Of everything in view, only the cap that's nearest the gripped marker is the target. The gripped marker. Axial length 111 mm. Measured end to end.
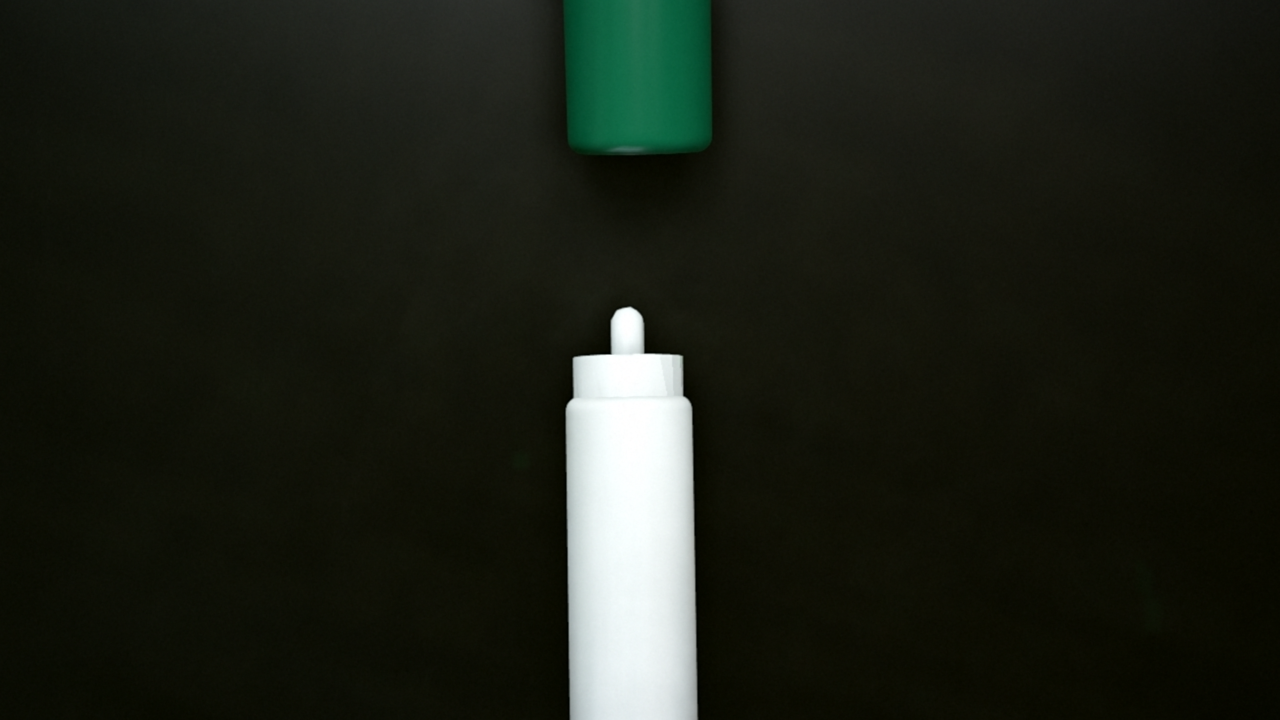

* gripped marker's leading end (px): (626, 307)
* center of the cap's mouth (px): (640, 151)
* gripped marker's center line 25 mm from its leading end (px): (629, 492)
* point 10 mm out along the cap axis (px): (641, 227)
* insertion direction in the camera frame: [-0.02, -0.98, -0.20]
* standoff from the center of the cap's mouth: 20.8 mm
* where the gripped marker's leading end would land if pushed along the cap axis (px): (623, 151)
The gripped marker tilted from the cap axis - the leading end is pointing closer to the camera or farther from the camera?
farther
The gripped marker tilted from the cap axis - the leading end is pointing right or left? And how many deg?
0°
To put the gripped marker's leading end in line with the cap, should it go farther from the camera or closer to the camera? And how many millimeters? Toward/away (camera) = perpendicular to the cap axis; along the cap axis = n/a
Can't tell exactly from this view: somewhere between 14.0 mm closer and 2.0 mm farther. A closer look or another angle would help.
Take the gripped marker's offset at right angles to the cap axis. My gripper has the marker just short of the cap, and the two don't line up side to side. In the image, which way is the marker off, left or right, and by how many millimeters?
Left, 2.3 mm
